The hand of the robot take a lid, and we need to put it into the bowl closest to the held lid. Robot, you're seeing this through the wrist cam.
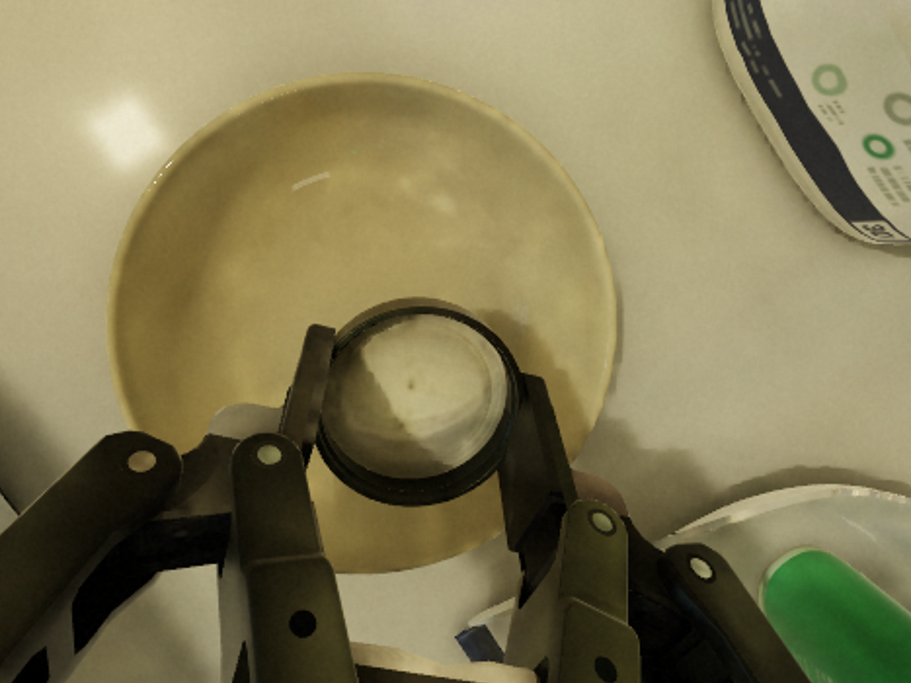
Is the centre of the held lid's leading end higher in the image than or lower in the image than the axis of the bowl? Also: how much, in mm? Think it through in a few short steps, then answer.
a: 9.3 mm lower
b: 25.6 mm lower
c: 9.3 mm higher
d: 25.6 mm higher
Leading end at (414, 391), bowl at (372, 340)
Gap along the axis ≈ 20.2 mm
Pushed straight in, it lands at (407, 372)
Its miss has a component of 31.9 px down in the image
Scale that way ≈ 3.44 px/mm
Offset = 31.9 / 3.44 = 9.3 mm
So: a
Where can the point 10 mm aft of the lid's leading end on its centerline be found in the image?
(417, 407)
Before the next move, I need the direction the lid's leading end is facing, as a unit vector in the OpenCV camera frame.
[-0.09, -0.24, 0.97]
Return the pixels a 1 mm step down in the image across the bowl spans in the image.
3.5
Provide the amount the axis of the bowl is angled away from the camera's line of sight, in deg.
11 degrees
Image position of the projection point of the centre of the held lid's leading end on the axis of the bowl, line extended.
(374, 356)
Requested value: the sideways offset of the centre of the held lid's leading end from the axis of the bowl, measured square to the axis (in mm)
13.5 mm
